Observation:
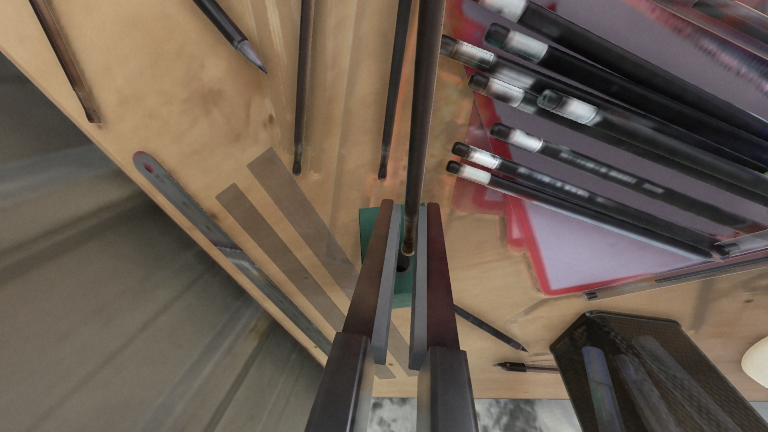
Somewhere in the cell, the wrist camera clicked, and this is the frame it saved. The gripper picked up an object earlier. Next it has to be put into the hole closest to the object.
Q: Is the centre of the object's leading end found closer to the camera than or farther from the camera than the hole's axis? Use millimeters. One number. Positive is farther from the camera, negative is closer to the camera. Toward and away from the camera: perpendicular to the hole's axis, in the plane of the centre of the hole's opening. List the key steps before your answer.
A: Leading end at (408, 250), hole at (400, 262)
Gap along the axis ≈ 9.7 mm
Pushed straight in, it lands at (406, 258)
Its miss has a component of 4.7 px farther from the camera
Scale that way ≈ 2.0 px/mm
Offset = 4.7 / 2.0 = 2.4 mm
Answer: +2.4

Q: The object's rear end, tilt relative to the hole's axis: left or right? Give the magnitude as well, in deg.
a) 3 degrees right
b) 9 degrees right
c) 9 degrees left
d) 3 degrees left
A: d

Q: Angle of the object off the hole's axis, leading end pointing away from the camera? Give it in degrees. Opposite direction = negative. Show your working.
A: If it were straight, the object would be seen about 24° from end-on
It's seen about 41° from end-on
Its rear end leans 41 - 24 = 17° farther from the camera, so its leading end points closer to the camera
Answer: -17
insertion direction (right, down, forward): [0.02, 0.53, 0.85]
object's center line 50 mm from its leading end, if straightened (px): (422, 171)
